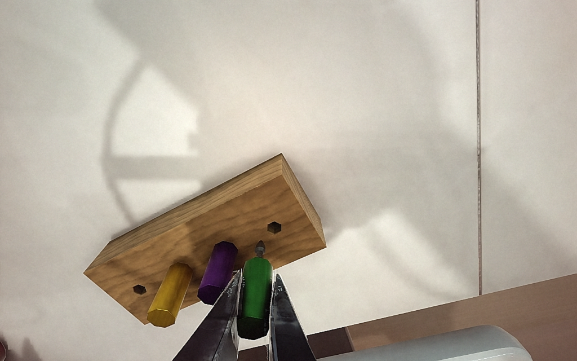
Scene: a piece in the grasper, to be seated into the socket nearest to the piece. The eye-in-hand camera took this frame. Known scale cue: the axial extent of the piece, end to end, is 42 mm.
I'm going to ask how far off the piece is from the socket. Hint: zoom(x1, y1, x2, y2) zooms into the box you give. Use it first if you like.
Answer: zoom(210, 210, 320, 320)
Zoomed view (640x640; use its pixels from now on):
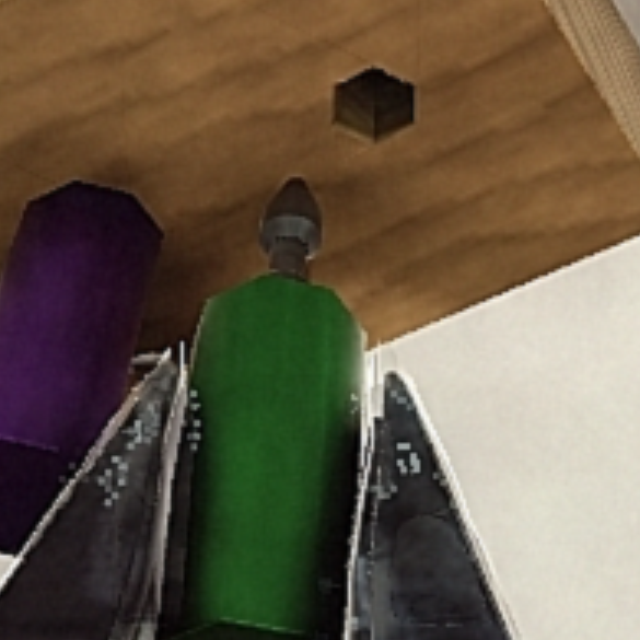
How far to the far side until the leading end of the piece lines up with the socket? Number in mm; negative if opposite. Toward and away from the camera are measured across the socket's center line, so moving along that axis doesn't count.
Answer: -5.1
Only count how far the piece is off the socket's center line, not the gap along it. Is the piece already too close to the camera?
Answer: No
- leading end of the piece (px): [296, 184]
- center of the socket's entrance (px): [373, 105]
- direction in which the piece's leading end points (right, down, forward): [-0.01, -0.45, 0.89]
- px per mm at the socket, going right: 13.0
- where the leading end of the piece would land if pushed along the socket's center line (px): [299, 154]
